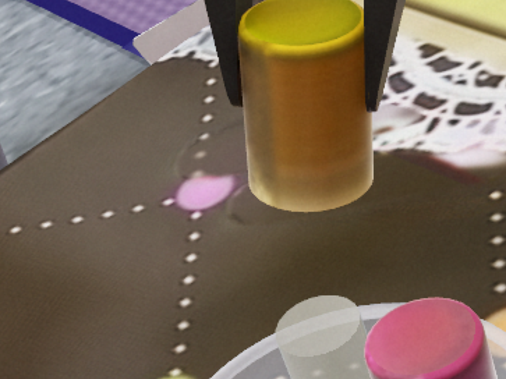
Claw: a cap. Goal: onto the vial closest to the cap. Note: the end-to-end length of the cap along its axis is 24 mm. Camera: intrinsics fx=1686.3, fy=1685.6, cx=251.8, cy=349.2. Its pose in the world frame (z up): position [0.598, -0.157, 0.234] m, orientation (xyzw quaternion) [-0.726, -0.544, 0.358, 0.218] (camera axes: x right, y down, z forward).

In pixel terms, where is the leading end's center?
[311, 178]

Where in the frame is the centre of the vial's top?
[317, 325]

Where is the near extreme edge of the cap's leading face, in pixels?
[323, 210]

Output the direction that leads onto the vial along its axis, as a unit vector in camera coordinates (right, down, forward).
[0.28, 0.71, 0.65]

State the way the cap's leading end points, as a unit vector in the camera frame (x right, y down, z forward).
[0.07, 0.79, 0.61]

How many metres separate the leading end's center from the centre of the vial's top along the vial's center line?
0.0221 m

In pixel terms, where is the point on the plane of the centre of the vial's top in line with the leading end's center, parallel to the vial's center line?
[351, 297]

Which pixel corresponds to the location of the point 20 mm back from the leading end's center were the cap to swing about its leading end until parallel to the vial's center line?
[270, 56]

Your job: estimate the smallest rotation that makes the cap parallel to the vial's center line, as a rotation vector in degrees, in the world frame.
[13, 3, 0]

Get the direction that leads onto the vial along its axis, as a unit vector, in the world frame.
[0.00, 0.00, -1.00]

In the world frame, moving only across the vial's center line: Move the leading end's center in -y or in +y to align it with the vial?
-y

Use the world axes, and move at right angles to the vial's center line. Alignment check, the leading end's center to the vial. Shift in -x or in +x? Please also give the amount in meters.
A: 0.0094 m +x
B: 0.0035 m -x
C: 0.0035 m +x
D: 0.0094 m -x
C

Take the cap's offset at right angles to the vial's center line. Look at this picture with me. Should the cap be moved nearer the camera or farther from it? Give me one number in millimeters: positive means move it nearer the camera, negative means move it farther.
+3.3 mm

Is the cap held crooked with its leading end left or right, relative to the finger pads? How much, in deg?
left, 0.2°

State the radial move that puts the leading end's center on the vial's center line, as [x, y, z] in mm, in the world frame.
[3.5, -5.8, 0.0]

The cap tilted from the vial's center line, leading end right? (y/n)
no

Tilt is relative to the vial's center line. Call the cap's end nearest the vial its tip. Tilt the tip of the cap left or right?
Right

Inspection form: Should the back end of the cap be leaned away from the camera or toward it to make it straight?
The back end should be leaned 2.7° toward the camera.

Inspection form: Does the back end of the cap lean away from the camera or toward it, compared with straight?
The back end leans 2.7° away from the camera.
